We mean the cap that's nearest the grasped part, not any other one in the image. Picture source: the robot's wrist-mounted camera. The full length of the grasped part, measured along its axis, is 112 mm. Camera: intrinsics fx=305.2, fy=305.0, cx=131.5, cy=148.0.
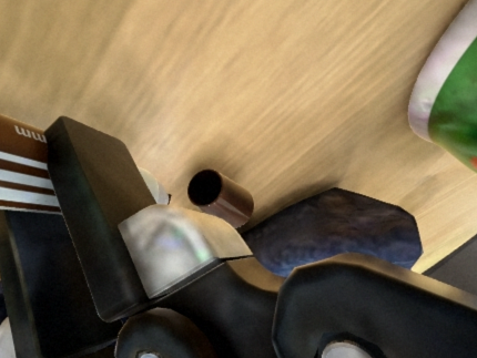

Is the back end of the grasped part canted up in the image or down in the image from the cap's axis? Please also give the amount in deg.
7° down

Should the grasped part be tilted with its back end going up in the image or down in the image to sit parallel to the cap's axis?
Up

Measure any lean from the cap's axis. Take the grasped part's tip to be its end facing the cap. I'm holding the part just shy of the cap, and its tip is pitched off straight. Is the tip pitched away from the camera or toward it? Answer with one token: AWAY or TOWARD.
AWAY

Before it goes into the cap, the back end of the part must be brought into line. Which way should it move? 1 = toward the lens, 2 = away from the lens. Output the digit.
2

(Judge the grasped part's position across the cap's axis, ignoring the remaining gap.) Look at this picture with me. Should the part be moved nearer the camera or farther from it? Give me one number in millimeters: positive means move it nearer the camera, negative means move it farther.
+3 mm

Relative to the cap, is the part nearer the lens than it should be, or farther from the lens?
Farther
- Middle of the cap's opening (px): (204, 187)
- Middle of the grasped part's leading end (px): (169, 200)
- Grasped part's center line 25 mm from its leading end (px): (129, 190)
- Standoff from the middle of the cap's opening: 0.010 m
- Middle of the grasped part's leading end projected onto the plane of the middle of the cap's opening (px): (185, 208)
